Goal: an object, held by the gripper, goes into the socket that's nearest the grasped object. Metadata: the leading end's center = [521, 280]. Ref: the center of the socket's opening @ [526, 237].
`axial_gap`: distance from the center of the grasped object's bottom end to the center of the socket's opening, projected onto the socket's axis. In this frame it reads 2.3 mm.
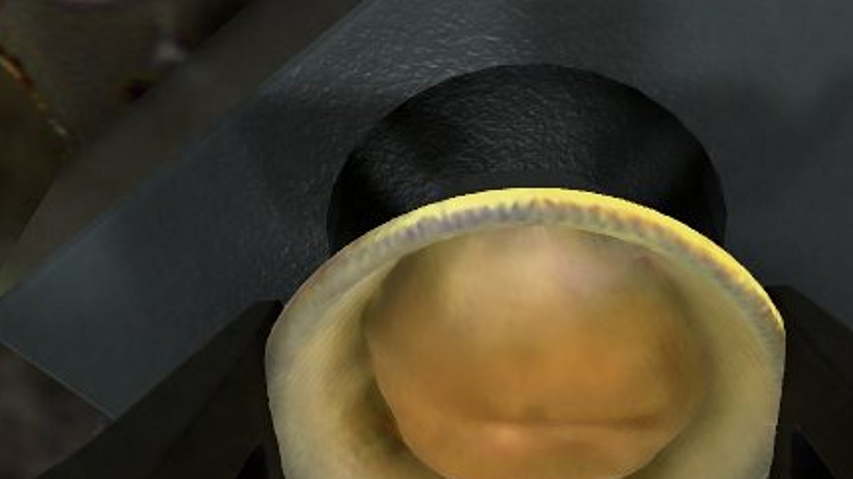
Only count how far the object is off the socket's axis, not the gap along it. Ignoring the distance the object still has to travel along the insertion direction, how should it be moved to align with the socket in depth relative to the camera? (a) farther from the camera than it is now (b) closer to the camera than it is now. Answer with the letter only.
b

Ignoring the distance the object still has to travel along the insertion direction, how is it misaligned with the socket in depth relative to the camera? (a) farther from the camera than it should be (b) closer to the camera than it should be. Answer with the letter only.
a

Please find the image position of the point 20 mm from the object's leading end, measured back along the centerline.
[525, 407]

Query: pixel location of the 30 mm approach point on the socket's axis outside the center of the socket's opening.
[536, 438]

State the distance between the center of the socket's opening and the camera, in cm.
12.6 cm

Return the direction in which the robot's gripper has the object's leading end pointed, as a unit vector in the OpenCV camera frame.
[0.01, -0.50, 0.87]

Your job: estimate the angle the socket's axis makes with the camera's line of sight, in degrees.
38°
